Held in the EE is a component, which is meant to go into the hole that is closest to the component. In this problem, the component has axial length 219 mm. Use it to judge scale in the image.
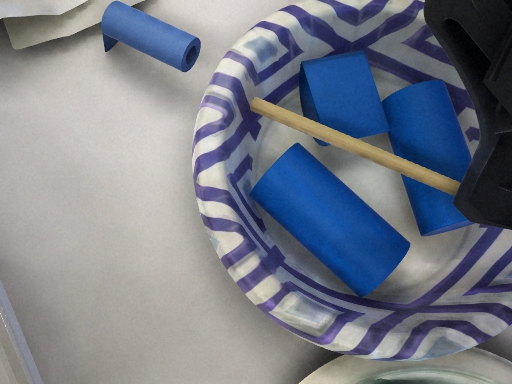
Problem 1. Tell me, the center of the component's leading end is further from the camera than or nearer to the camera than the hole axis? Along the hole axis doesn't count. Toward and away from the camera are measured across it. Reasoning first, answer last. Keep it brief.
Leading end at (252, 103), hole at (191, 55)
Gap along the axis ≈ 31.1 mm
Pushed straight in, it lands at (187, 71)
Its miss has a component of 3.0 px further from the camera
Scale that way ≈ 0.97 px/mm
Offset = 3.0 / 0.97 = 3.1 mm
Answer: further

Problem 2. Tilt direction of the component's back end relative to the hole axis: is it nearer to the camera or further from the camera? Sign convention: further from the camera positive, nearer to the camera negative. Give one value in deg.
-6

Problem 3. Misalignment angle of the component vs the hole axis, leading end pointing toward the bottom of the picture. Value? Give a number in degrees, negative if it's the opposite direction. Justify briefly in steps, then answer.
Leading end at (252, 103)
50 mm back along its center line: (367, 151)
If it were straight, that would be at (366, 158)
The difference has a component of 6.3 px toward the top of the picture
At about 2.67 px/mm, that's 6.3 / 2.67 = 2.4 mm
Its back end leans asin(2.4 / 50) = 3° that way, so its leading end points toward the bottom of the picture
Answer: +3

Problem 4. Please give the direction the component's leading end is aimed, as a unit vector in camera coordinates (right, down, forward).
[-0.86, -0.41, 0.31]
